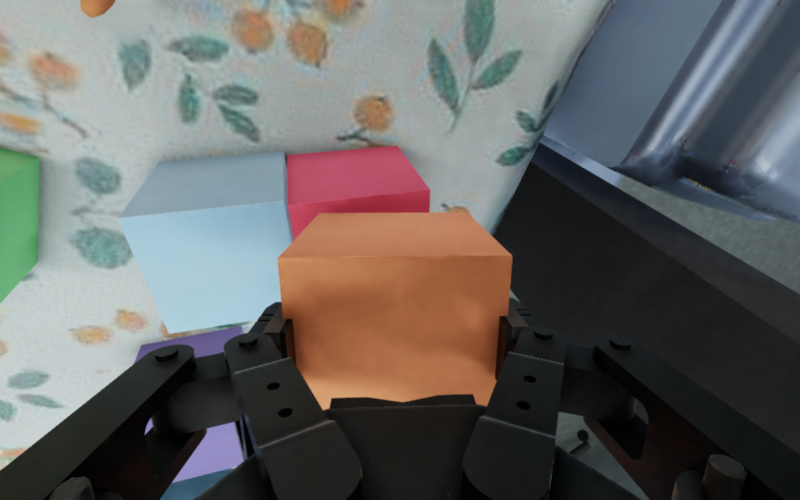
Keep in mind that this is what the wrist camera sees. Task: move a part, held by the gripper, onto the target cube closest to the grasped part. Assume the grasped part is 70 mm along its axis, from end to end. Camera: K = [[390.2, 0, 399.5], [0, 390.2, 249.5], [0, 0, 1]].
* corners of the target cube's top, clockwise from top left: [286, 204], [431, 188], [426, 296], [307, 316]
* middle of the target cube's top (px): [365, 256]
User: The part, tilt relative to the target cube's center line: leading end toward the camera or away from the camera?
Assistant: away
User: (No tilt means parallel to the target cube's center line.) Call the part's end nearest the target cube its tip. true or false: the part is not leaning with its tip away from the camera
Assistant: false
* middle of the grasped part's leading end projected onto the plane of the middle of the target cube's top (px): [383, 255]
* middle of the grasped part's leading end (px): [394, 282]
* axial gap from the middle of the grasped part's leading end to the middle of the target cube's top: 25 mm
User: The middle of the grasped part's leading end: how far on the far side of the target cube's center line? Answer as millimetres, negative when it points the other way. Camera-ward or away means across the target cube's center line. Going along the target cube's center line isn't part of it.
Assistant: 3
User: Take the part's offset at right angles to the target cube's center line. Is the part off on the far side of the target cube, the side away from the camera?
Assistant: Yes
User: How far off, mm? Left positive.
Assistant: -9 mm
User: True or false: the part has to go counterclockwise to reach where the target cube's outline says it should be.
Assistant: True.
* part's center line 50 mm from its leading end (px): [395, 330]
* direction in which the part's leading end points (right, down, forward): [-0.03, -0.28, 0.96]
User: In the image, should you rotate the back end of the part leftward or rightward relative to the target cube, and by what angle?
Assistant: Rightward, 7°
